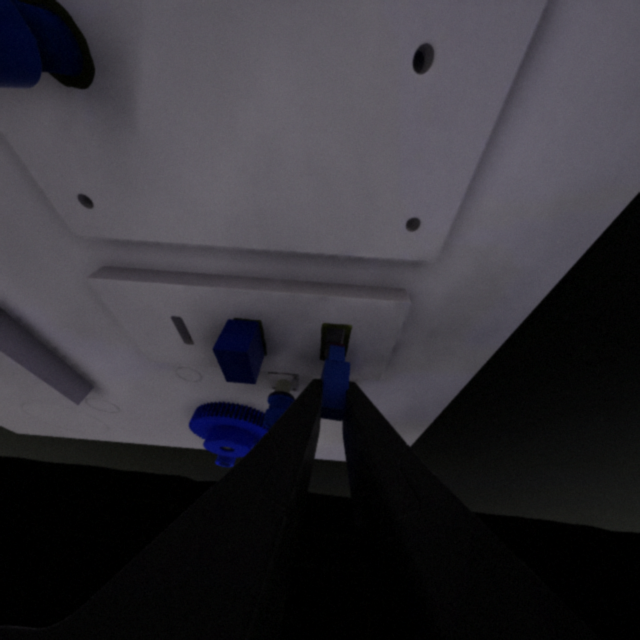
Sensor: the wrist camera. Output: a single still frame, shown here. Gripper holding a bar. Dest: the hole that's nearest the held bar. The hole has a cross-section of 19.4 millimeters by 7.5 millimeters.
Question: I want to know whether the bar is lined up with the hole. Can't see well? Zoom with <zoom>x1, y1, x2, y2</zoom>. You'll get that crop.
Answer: <zoom>250, 280, 410, 440</zoom>
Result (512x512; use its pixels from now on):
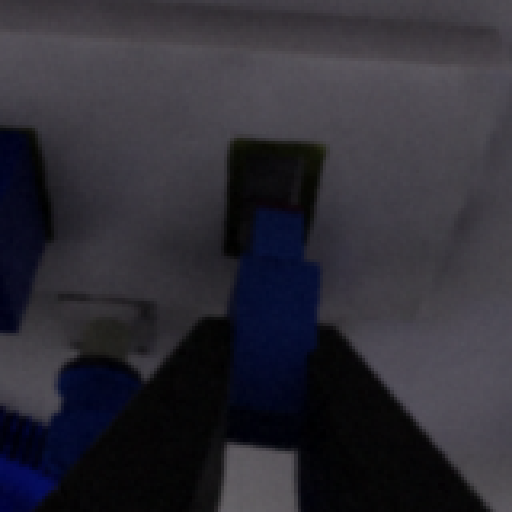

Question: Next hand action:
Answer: Turn the bar 5° counterclockwise, as seen from its rear end. Shift the bar 0.72 cm towards the camera. Then slide it straight in.

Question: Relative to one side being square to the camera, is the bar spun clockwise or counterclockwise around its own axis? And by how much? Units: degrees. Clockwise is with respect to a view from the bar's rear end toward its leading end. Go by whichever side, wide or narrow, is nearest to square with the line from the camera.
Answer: clockwise, 9°

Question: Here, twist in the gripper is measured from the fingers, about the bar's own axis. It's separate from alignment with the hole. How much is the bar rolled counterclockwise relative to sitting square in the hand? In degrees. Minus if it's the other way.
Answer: -6
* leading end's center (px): (267, 243)
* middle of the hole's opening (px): (269, 206)
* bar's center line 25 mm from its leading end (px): (261, 419)
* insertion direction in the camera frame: [0.06, -0.68, 0.73]
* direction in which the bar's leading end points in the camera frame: [0.07, -0.69, 0.72]
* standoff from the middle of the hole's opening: 0.05 cm
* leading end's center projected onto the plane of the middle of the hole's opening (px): (267, 240)
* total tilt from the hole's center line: 1°
